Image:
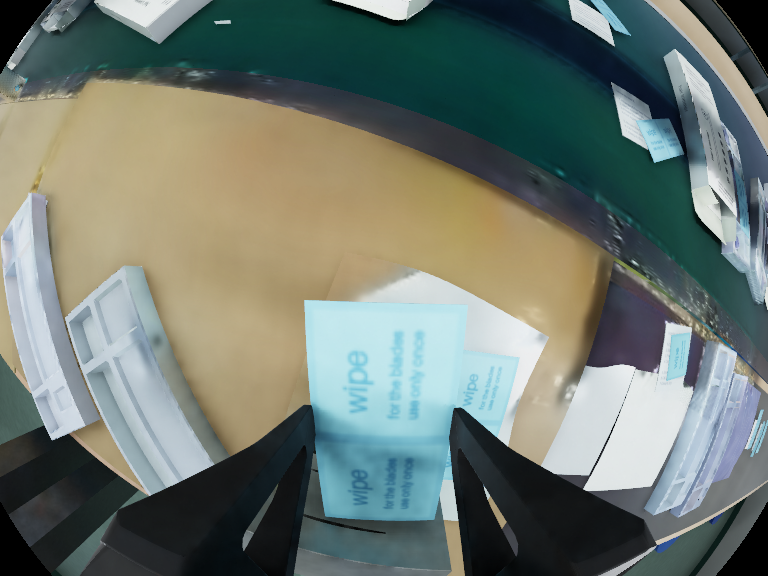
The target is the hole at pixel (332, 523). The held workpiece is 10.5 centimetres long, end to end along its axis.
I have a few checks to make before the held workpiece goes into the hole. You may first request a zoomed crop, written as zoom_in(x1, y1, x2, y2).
zoom_in(220, 196, 600, 576)
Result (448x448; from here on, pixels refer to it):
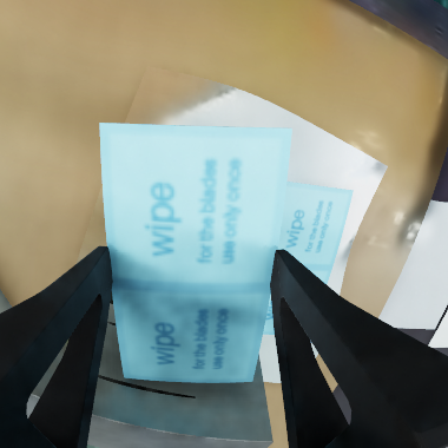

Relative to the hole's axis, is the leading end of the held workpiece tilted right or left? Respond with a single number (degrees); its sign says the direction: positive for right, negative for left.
+15

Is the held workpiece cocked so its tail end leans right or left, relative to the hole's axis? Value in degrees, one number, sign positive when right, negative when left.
-15

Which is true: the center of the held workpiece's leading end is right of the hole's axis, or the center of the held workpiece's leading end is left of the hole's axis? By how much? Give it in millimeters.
right, 19 mm

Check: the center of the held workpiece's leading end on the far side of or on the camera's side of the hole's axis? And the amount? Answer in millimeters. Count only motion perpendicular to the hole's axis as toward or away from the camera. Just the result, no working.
far side, 8 mm
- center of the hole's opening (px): (132, 385)
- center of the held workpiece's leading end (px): (188, 381)
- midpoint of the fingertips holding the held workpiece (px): (191, 265)
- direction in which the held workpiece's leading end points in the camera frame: [-0.03, 0.98, 0.19]
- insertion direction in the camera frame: [-0.30, 0.93, 0.19]
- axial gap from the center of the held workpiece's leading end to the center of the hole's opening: 8 mm
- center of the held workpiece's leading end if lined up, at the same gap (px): (136, 376)
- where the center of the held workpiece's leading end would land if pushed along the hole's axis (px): (182, 390)
